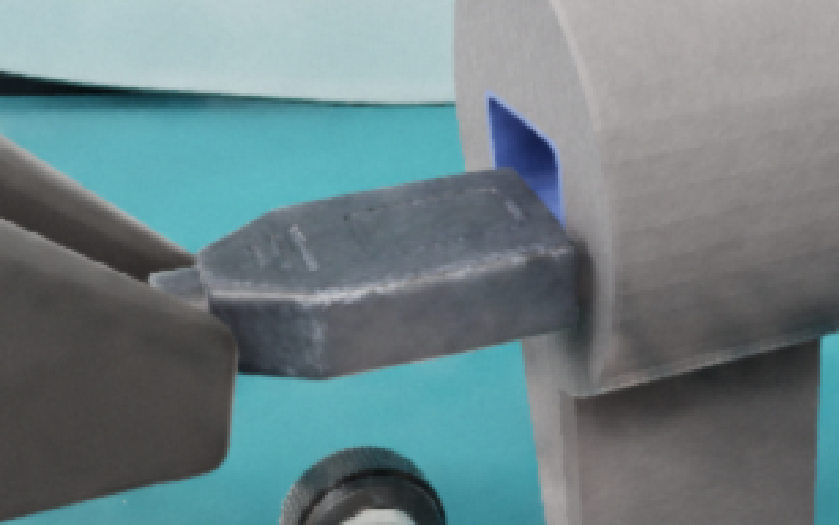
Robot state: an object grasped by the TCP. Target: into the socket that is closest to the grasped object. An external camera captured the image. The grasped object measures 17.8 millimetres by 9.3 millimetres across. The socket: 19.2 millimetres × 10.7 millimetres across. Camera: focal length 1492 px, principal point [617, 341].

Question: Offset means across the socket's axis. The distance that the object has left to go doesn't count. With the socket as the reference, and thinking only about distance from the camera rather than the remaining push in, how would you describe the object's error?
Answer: Closer to the camera than the target
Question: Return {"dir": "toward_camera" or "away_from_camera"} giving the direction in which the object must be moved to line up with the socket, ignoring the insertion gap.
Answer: {"dir": "away_from_camera"}
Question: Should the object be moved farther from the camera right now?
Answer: Yes
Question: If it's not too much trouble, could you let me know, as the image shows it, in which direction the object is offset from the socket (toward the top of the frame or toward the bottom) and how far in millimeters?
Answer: Toward the bottom of the frame, 7 mm
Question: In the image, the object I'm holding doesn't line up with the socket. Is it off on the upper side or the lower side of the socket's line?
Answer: lower
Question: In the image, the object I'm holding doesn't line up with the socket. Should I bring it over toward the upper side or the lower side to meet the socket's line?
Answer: upper
